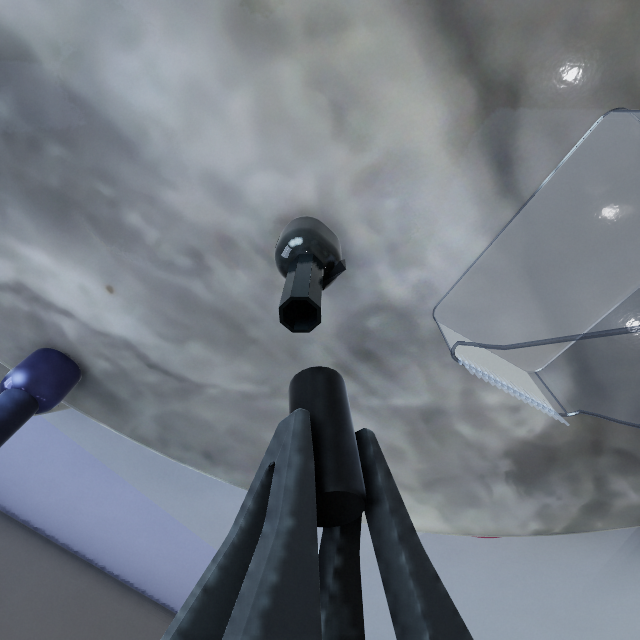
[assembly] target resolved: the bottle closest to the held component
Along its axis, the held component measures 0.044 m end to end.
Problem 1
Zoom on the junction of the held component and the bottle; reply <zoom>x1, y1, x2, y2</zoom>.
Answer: <zoom>120, 230, 450, 560</zoom>
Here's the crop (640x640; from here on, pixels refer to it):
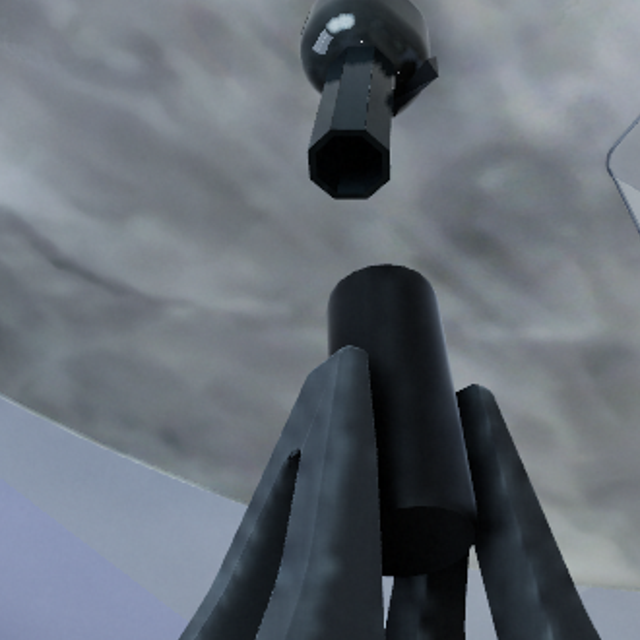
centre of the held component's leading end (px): (382, 306)
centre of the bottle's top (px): (349, 165)
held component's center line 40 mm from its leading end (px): (407, 514)
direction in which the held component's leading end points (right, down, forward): [-0.10, -0.55, 0.83]
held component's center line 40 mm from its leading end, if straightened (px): (371, 508)
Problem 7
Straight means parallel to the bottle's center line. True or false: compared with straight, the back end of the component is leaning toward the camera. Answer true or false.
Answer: false
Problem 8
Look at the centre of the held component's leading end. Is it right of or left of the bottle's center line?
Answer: right
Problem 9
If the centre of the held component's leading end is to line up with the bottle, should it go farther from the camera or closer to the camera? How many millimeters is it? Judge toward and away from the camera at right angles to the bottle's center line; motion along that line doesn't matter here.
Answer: closer, 22.2 mm
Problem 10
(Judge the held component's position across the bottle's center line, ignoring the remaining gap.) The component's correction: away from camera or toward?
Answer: Toward the camera.
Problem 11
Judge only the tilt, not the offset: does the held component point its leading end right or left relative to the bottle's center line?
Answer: left
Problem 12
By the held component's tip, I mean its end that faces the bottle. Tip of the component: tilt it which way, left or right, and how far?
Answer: 7° to the right
